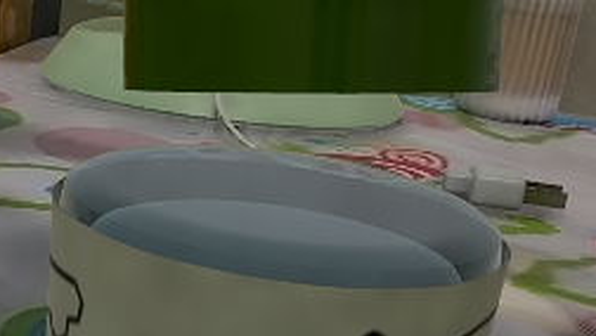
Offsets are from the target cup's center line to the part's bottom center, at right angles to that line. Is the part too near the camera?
Yes

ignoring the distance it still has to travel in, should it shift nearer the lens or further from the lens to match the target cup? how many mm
further from the lens, 4 mm

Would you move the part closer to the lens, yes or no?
No

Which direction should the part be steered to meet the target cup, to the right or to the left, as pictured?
It should be steered to the left.

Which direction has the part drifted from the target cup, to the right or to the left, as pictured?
It has drifted to the right.

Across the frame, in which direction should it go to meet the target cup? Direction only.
left

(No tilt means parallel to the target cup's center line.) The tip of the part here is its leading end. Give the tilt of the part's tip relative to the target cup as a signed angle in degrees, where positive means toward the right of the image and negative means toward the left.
+7°

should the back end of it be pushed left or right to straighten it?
right

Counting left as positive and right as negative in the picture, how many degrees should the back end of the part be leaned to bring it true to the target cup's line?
-7°

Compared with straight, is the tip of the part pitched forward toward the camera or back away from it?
The tip is pitched forward toward the camera.

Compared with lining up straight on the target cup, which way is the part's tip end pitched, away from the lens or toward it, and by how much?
Toward the lens, 8°

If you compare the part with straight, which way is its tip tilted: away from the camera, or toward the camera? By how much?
Toward the camera, 8 degrees
